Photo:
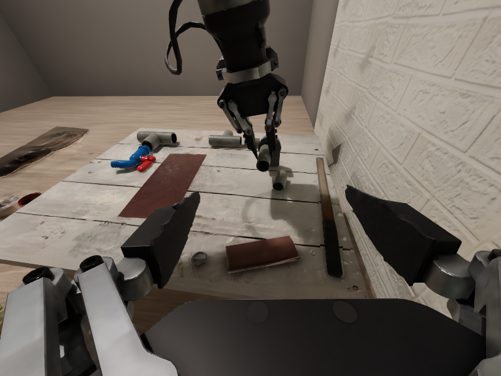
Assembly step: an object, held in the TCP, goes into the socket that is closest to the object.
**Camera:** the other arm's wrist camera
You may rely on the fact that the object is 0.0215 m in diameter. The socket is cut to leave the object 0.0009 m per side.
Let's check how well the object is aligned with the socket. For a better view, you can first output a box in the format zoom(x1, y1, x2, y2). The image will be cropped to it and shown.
zoom(220, 90, 320, 190)
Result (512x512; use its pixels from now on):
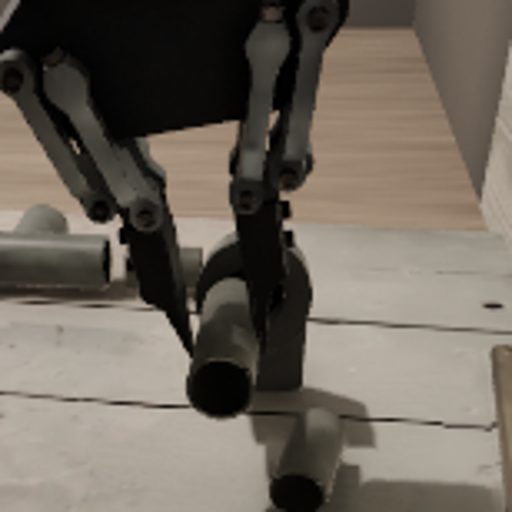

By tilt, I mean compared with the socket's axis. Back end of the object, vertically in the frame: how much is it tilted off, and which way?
7°, down

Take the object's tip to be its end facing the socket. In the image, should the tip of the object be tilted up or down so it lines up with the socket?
down

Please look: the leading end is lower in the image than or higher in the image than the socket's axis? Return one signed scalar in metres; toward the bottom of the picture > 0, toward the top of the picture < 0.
+0.0027

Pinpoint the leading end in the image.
(232, 306)

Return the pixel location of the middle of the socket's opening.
(252, 297)

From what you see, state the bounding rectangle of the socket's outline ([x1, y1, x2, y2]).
[222, 266, 283, 328]

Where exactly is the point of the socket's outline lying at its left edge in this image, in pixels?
(221, 297)

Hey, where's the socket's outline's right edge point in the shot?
(284, 298)

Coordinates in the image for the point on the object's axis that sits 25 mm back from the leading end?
(228, 329)

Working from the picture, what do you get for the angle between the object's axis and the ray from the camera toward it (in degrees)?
19 degrees

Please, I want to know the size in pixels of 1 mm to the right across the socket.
2.6

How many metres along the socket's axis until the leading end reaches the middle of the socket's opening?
Can't tell exactly when looking along the axis: about 0.0000 to 0.0270 m. A look from the side would help.

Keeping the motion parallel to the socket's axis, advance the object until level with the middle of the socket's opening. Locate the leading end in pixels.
(232, 304)
